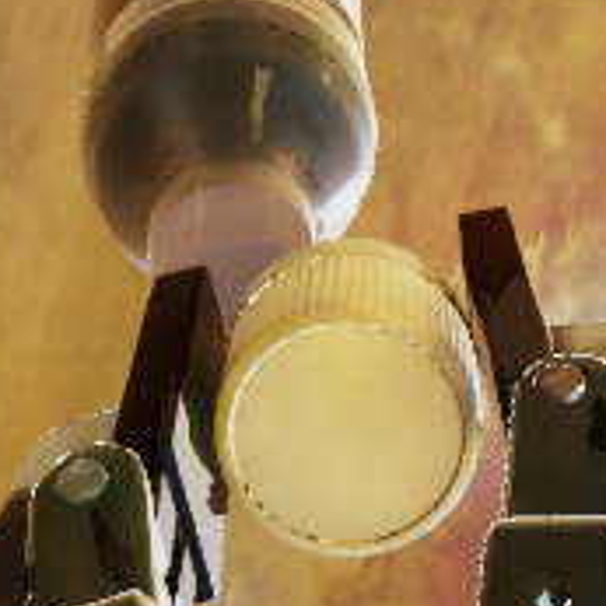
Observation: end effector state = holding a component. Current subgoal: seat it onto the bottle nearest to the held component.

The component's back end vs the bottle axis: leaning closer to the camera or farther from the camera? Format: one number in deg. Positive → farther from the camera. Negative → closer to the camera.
-8

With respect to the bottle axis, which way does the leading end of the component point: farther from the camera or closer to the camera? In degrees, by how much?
8 deg farther

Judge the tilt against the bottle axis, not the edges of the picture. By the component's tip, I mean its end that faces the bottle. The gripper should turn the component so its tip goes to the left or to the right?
So the tip goes to the left.

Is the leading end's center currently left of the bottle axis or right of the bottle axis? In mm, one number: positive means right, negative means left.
14.0

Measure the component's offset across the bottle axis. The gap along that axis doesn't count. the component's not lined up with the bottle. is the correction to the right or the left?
to the left

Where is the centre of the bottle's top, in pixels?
(243, 320)

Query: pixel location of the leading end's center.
(350, 356)

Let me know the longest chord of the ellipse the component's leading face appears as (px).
247

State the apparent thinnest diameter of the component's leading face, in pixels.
233

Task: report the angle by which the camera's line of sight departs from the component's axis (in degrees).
28

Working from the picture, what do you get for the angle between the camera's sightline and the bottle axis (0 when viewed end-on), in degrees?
34

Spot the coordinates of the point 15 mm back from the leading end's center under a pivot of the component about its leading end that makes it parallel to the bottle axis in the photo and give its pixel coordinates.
(364, 431)

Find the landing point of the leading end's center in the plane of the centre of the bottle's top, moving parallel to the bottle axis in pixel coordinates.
(342, 312)
